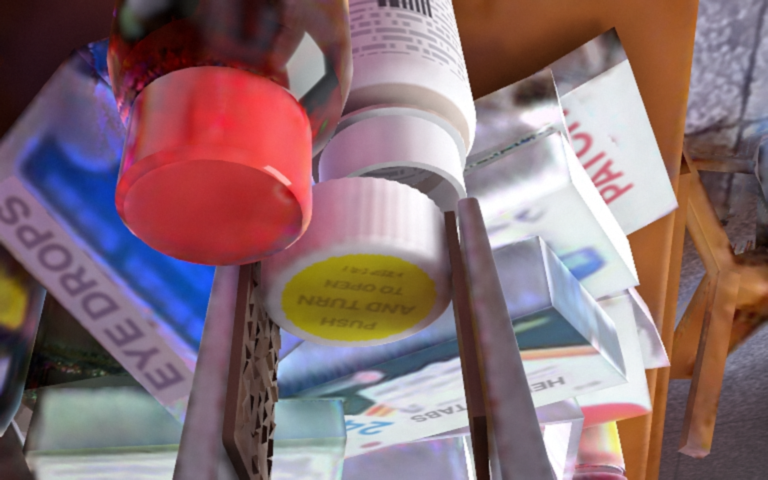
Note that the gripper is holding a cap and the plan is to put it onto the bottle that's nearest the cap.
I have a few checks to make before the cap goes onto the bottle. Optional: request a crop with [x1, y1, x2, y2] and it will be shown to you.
[200, 0, 580, 380]
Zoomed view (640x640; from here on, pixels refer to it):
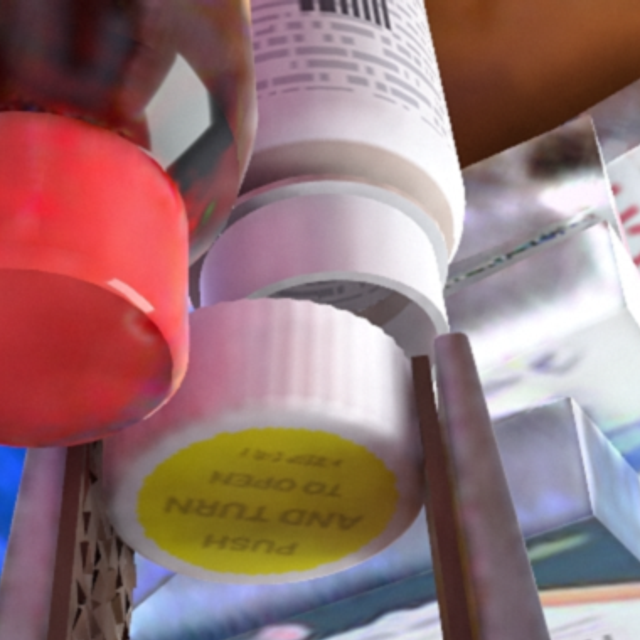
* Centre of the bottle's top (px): (327, 356)
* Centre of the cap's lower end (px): (261, 402)
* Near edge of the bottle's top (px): (321, 271)
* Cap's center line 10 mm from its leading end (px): (265, 470)
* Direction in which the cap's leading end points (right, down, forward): [-0.07, -0.79, 0.62]
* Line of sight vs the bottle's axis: 50.5°
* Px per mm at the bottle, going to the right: 8.0
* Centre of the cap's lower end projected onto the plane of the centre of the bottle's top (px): (257, 352)
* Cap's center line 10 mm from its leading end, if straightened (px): (266, 470)
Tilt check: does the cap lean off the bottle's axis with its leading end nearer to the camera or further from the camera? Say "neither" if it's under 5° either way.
neither
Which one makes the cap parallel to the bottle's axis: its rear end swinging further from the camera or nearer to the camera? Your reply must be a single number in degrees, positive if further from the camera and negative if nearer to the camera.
0.4
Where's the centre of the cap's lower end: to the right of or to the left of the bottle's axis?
Left
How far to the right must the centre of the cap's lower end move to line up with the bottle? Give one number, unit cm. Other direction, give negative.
0.86
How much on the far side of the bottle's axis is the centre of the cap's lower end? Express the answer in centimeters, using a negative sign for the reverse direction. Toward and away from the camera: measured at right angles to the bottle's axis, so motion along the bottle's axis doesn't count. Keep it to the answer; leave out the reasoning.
-0.21
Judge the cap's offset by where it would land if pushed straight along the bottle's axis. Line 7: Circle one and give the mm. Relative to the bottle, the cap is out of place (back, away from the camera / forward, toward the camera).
Forward, toward the camera, 2.1 mm
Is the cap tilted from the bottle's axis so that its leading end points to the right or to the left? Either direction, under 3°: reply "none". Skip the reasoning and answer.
none
